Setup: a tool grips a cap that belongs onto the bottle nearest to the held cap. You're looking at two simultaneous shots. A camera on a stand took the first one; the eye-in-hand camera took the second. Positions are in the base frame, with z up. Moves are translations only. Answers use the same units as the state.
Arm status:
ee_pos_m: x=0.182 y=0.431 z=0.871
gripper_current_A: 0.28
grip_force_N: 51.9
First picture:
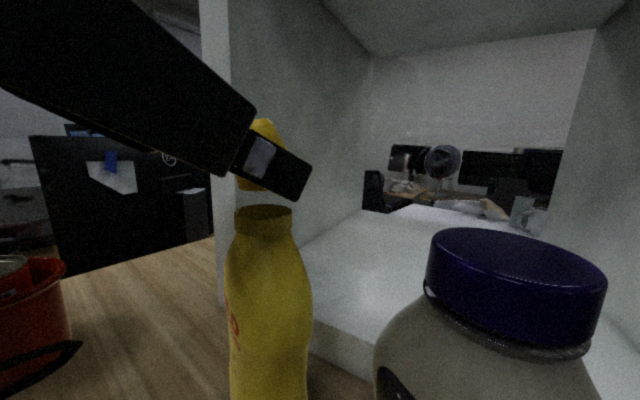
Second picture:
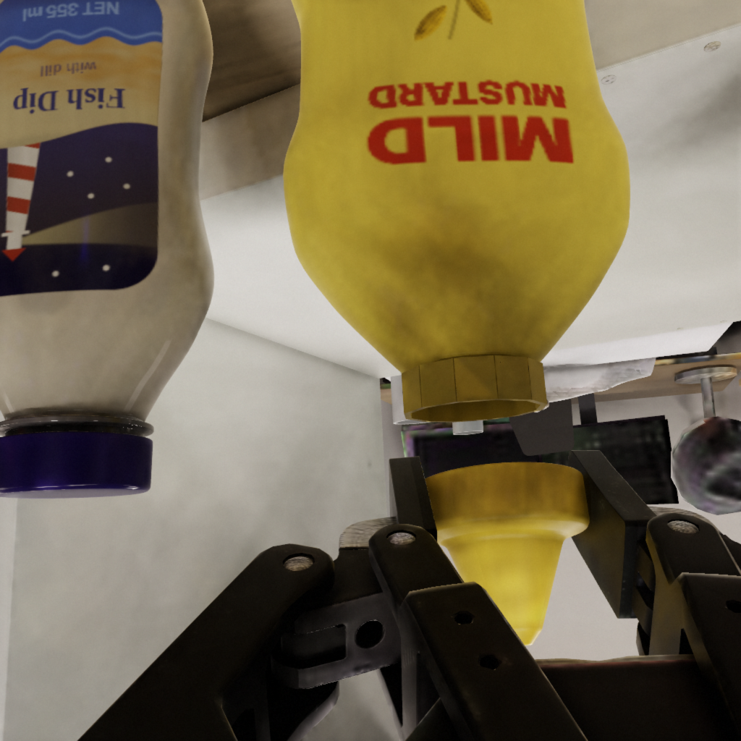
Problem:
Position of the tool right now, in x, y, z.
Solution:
x=0.182 y=0.431 z=0.871
